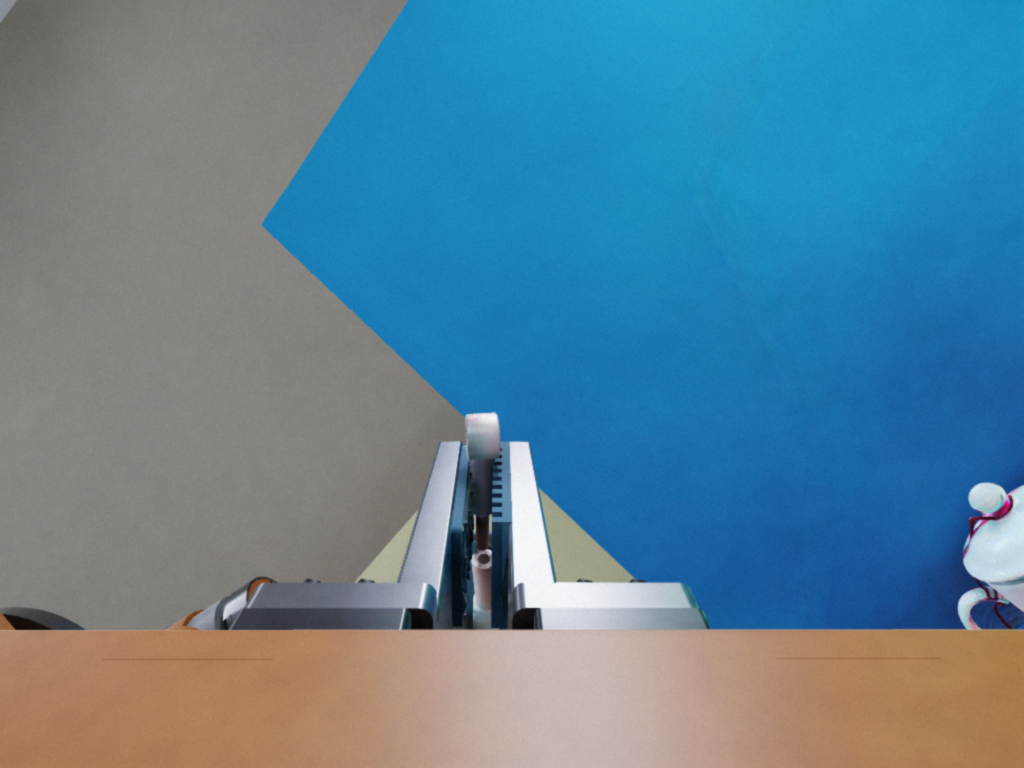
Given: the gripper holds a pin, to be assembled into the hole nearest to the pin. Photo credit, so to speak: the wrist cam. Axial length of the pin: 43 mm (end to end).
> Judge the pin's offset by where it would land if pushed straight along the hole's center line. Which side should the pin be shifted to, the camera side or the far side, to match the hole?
The camera side, 2 mm.

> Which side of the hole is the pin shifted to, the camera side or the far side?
The far side, 2 mm.

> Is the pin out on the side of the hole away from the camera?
Yes

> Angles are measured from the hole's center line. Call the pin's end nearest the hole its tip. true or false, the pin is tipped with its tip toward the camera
true
